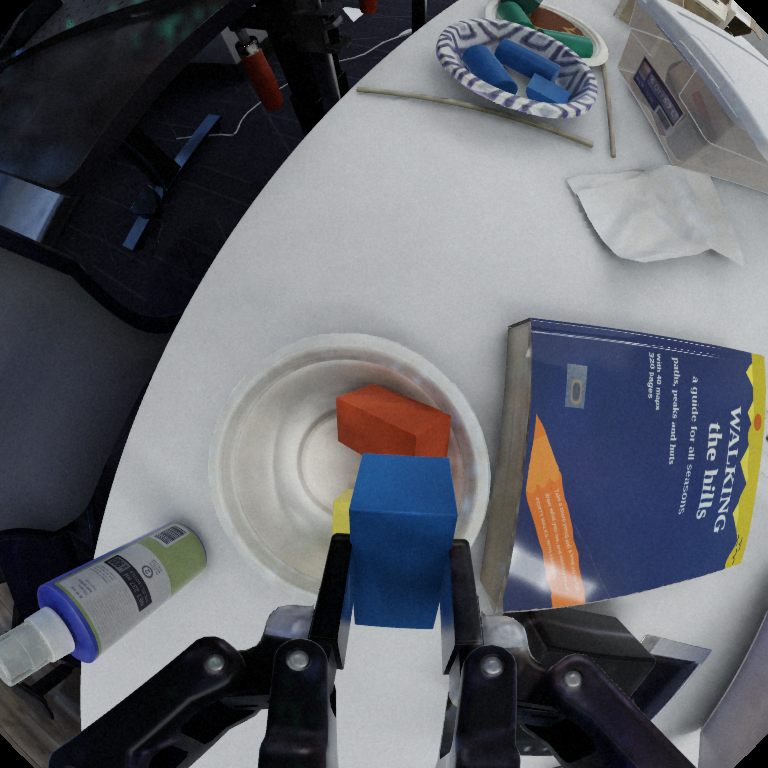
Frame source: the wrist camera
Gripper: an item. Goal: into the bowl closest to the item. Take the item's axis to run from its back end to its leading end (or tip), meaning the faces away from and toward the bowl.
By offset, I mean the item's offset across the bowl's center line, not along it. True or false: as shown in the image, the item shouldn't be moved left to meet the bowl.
False
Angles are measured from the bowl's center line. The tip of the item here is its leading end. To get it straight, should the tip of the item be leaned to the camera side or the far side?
Lean it 22° to the far side.
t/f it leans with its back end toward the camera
false
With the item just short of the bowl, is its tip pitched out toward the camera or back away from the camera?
Out toward the camera
